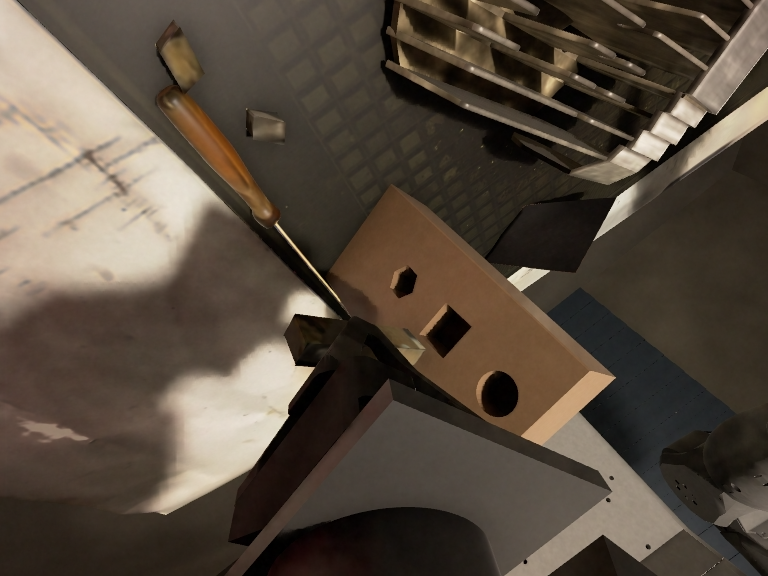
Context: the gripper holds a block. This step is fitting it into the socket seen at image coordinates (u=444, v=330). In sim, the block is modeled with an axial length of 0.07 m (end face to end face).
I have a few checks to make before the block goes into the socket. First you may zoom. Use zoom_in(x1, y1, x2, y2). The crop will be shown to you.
zoom_in(280, 240, 500, 460)
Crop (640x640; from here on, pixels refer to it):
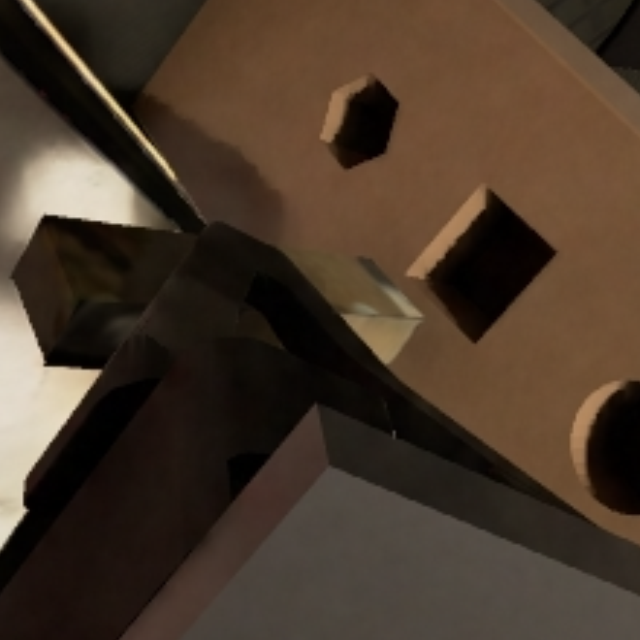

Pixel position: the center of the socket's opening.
(477, 263)

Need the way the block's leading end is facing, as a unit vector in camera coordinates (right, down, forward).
[0.70, 0.18, 0.69]

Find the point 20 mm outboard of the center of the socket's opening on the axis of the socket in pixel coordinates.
(412, 245)

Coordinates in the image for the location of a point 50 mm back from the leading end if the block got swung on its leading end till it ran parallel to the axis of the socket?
(165, 288)

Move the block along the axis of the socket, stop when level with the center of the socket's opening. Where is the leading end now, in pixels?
(407, 332)

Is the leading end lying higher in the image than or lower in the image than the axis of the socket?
Lower

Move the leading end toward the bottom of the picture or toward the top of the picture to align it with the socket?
Up

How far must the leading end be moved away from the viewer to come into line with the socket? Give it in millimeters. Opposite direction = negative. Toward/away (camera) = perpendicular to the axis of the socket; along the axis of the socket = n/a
-12

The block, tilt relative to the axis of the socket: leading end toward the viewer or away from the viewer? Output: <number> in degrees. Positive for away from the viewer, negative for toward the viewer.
-3

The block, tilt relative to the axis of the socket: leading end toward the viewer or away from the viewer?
Toward

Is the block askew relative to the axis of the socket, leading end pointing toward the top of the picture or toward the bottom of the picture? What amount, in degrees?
Up, 3°

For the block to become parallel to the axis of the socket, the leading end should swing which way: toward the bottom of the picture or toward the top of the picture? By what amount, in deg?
Down, 3°

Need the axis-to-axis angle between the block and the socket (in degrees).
4°
